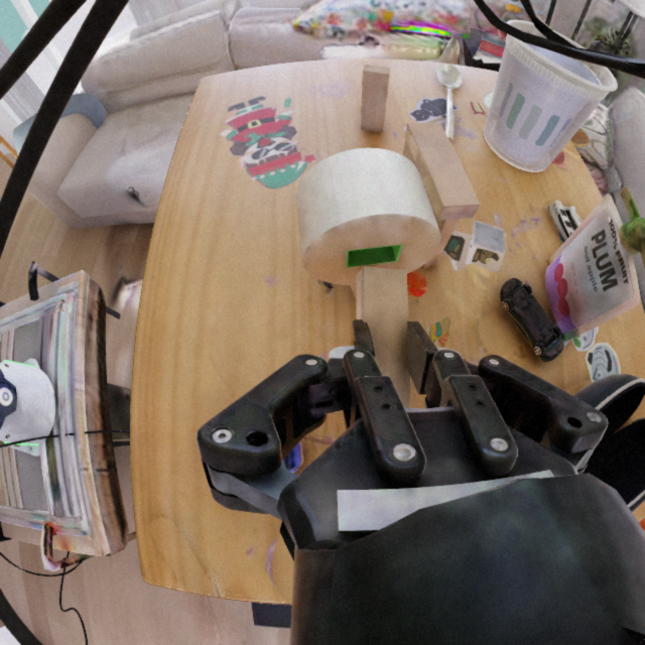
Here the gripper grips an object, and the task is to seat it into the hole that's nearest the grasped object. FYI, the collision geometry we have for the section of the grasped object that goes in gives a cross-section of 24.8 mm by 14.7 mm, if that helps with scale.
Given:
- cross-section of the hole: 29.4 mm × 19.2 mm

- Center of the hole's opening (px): (373, 256)
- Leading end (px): (381, 272)
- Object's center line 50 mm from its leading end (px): (382, 363)
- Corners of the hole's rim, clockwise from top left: (348, 251), (400, 245), (395, 261), (348, 266)
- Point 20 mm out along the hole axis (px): (379, 288)
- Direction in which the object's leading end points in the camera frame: [0.02, -0.97, 0.22]
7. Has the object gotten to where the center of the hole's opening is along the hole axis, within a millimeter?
No
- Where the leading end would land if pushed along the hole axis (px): (376, 253)
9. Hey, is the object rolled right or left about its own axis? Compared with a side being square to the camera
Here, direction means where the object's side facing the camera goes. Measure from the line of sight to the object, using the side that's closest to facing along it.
Right
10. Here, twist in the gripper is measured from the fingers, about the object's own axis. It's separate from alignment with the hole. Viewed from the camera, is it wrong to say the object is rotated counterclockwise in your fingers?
Yes
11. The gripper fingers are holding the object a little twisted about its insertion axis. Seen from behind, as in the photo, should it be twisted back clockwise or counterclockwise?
Counterclockwise
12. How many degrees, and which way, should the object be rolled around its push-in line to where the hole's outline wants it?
13° counterclockwise.
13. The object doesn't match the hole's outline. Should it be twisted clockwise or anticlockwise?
anticlockwise
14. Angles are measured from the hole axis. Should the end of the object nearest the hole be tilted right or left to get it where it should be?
left
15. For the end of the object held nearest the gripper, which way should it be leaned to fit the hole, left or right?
right
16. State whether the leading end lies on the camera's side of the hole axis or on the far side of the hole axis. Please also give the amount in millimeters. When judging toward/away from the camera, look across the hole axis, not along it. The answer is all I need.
Camera's side, 2.9 mm
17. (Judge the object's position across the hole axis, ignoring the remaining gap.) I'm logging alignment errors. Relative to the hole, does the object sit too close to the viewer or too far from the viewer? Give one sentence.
It sits too close to the viewer.
